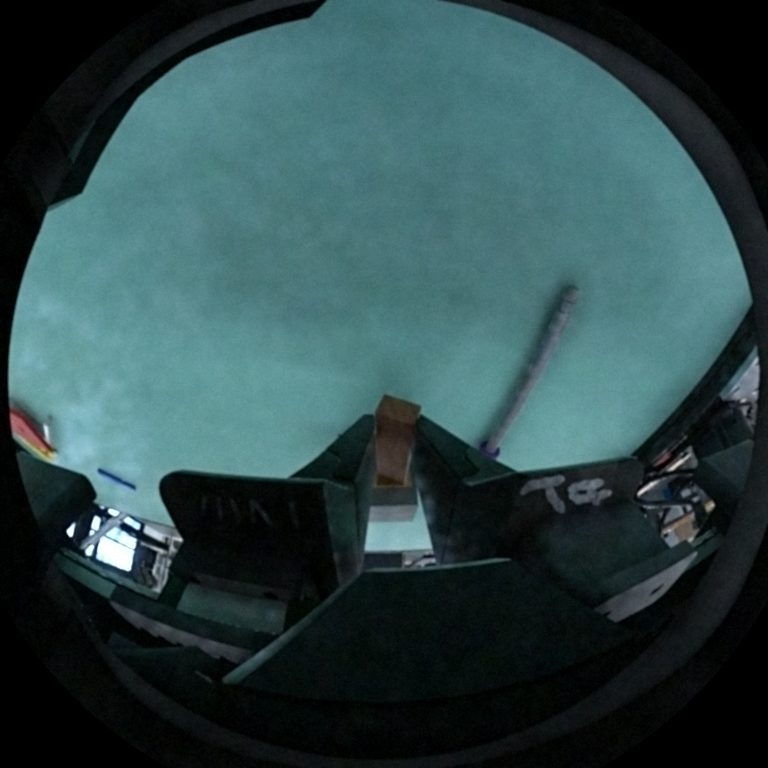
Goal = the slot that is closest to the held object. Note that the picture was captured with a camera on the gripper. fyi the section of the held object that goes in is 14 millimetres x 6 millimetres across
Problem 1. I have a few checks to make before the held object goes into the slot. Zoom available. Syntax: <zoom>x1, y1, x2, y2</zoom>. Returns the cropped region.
<zoom>350, 410, 450, 510</zoom>
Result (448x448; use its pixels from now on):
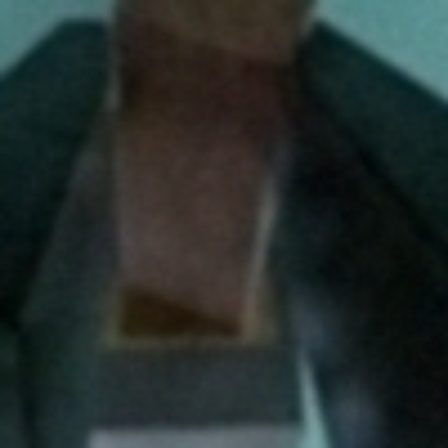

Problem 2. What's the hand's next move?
Turn the held object 23° counterclockwise, as seen from its back end. Then slide it straight in.

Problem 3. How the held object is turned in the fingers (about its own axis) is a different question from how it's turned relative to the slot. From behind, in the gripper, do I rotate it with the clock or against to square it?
against

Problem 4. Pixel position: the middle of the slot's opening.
[186, 306]

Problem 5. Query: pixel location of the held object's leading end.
[187, 293]

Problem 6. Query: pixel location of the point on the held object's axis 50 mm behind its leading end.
[214, 23]

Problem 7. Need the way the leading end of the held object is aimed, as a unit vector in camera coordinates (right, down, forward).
[-0.02, 0.67, 0.74]

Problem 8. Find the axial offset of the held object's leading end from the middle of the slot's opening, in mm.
4.3 mm

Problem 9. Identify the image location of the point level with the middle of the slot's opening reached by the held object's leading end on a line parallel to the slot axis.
[186, 309]

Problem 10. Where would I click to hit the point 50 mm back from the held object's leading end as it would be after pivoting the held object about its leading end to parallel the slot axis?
[215, 24]
